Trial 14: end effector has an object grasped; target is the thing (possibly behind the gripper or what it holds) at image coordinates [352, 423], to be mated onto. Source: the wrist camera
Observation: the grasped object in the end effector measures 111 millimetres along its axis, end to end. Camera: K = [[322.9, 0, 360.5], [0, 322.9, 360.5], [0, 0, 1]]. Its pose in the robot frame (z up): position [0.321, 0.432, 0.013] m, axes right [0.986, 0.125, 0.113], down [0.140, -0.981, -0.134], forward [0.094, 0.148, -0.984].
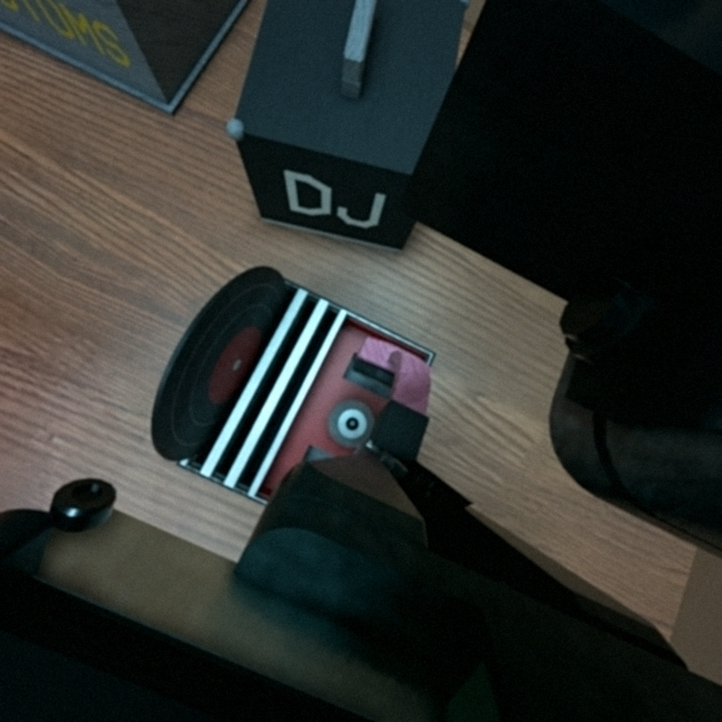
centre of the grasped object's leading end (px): [357, 426]
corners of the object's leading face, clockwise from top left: [377, 348], [404, 362], [335, 506], [307, 493]
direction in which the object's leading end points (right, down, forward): [-0.09, 0.04, 1.00]

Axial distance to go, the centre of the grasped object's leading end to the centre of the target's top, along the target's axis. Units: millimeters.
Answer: Hard to tell when looking along the axis: about 23 to 50 mm. A look from the side would help.
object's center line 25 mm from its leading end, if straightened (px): [361, 429]
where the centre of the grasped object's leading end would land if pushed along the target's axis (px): [352, 423]

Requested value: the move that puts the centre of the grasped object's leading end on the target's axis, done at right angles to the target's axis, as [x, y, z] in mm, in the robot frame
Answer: [-0.1, -0.2, 0.0]

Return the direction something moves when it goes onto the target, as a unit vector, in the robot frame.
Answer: [0.00, 0.00, -1.00]

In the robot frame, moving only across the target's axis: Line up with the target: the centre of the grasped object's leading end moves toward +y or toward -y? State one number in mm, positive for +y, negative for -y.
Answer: -0.2

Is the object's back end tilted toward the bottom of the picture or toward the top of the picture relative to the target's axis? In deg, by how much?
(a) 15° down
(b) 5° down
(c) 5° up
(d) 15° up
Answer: b

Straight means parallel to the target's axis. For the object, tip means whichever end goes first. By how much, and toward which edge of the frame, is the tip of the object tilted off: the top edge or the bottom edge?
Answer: 5° toward the top edge

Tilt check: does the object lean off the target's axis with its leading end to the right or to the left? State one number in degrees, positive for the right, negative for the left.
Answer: 1

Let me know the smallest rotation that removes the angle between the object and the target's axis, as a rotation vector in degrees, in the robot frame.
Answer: [-5, 1, 0]
